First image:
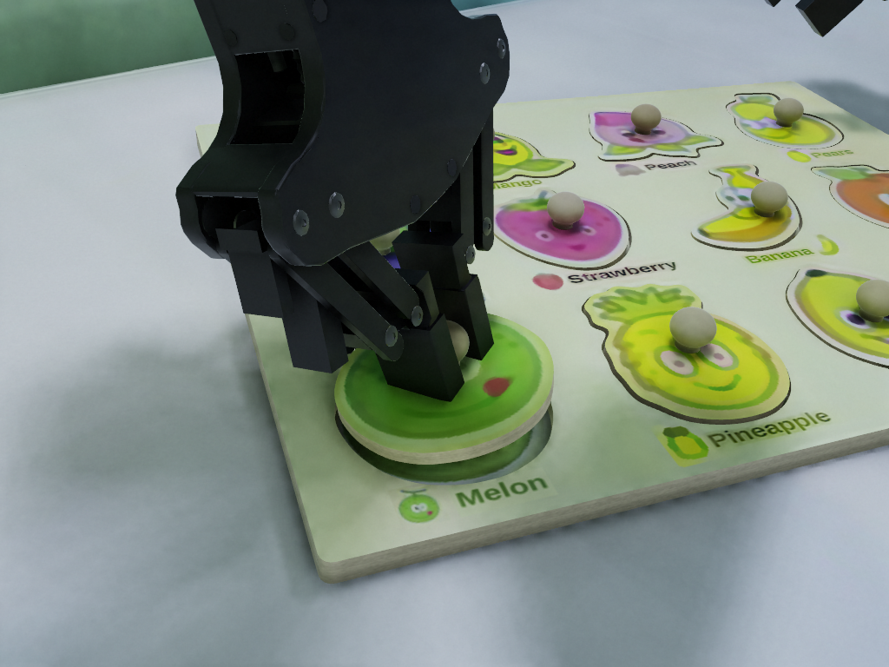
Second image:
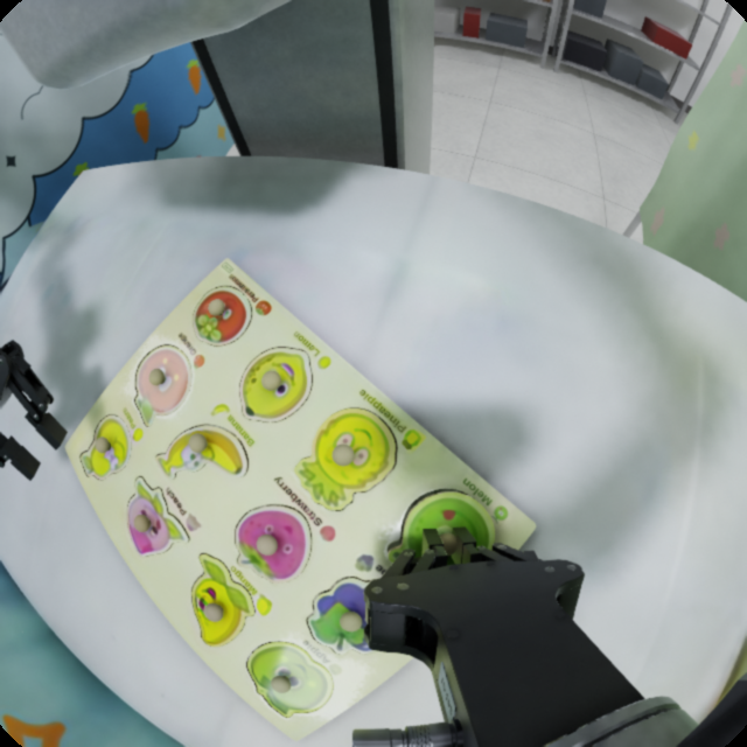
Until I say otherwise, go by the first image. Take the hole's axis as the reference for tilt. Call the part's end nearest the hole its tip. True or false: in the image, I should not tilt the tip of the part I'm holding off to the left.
False
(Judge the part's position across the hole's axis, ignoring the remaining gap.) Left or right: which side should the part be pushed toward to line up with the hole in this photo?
right
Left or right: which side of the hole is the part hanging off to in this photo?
left
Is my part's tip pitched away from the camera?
Yes.
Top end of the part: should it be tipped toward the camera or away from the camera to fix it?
away
